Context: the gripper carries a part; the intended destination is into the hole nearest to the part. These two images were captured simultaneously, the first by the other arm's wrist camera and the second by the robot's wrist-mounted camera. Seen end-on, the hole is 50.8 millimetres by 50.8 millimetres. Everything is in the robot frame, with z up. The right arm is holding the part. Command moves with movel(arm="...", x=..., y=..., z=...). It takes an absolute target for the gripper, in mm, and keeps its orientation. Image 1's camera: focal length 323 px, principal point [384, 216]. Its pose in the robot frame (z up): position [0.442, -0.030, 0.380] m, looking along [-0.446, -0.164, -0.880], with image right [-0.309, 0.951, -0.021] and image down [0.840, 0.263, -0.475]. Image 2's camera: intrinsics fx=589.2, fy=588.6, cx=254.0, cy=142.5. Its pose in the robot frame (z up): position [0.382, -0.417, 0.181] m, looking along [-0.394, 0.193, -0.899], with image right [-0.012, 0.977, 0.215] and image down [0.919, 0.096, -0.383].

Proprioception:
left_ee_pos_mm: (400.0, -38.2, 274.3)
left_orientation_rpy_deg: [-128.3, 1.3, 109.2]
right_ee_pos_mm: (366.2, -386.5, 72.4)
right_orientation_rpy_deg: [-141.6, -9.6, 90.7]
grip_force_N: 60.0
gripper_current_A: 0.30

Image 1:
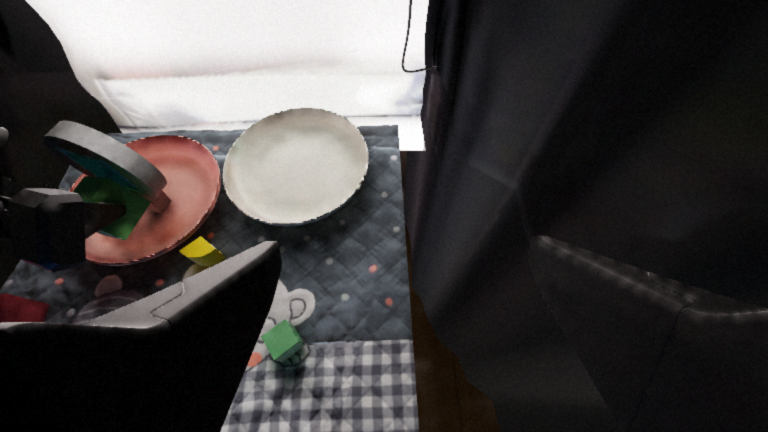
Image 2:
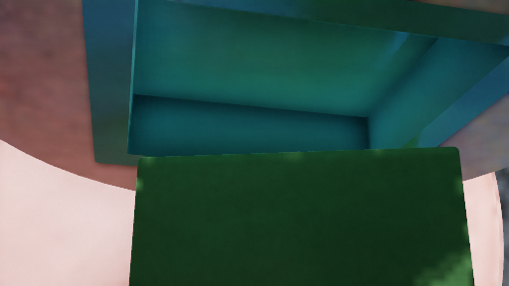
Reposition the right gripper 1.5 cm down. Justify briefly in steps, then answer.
Now at (366.2, -386.5, 72.4)
Move by (0.0, 0.0, -15.0)
x: 366.2 + 0.0 = 366.2
y: -386.5 + 0.0 = -386.5
z: 72.4 - 15.0 = 57.4
Final answer: movel(arm="right", x=366.2, y=-386.5, z=57.4)

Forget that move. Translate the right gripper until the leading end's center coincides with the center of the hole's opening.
movel(arm="right", x=359.4, y=-394.7, z=92.5)
